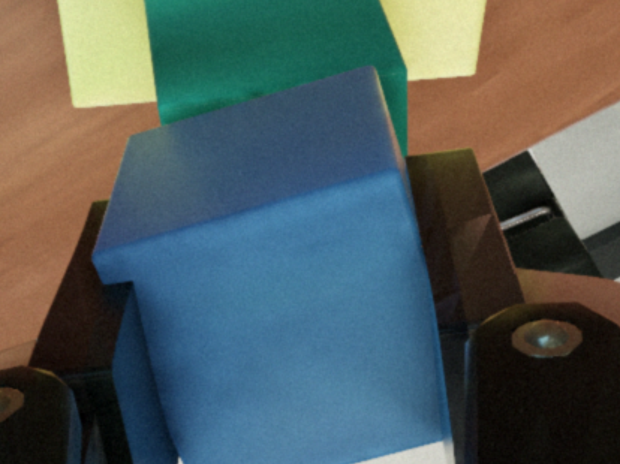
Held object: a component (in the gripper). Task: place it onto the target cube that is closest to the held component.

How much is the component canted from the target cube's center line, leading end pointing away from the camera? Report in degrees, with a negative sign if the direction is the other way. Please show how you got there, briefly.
If it were straight, the component would be seen about 44° from end-on
It's seen about 26° from end-on
Its back end leans 44 - 26 = 18° towards the camera, so its leading end points away from the camera
Answer: +18

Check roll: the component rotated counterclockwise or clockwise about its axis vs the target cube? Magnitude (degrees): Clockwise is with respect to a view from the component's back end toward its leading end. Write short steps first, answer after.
Across its leading end, its midline runs from (172,247) to (410,179)
Matched to the target cube, that would run from (166,225) to (414,201)
So it's rolled about 12° counterclockwise
Answer: 12° counterclockwise

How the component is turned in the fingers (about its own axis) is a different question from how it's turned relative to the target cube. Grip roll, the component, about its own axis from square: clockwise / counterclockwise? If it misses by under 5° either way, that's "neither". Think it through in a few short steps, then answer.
Across its leading end, its midline runs from (172,247) to (410,179)
Square in the fingers, that would run from (166,230) to (413,197)
So it's rolled about 9° counterclockwise
Answer: Counterclockwise

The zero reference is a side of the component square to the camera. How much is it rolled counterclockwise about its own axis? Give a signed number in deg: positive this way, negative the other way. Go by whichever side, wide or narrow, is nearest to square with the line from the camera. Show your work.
Across its leading end, its midline runs from (172,247) to (410,179)
Square to the camera, that would run from (164,215) to (414,212)
So it's rolled about 17° counterclockwise
Answer: +17

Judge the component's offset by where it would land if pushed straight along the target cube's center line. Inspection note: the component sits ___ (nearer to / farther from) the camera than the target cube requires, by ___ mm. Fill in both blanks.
Nearer to, 2.3 mm

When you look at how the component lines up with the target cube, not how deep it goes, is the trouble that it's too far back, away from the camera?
No

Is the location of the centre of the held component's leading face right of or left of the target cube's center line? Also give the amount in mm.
1.4 mm left

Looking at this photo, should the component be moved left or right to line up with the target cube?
It should be moved right.

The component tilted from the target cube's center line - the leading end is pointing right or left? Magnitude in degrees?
5° right

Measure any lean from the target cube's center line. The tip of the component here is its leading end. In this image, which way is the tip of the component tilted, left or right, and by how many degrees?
Right, 5 degrees
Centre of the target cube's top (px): (293,178)
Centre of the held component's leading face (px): (289,213)
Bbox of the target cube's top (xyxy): [155, 65, 411, 278]
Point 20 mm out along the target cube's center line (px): (323,299)
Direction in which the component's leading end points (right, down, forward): [-0.03, -0.43, 0.90]
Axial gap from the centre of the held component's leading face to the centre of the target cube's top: 8.1 mm
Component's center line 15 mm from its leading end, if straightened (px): (312,309)
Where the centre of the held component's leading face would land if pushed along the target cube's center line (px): (279,168)
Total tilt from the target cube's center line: 20°
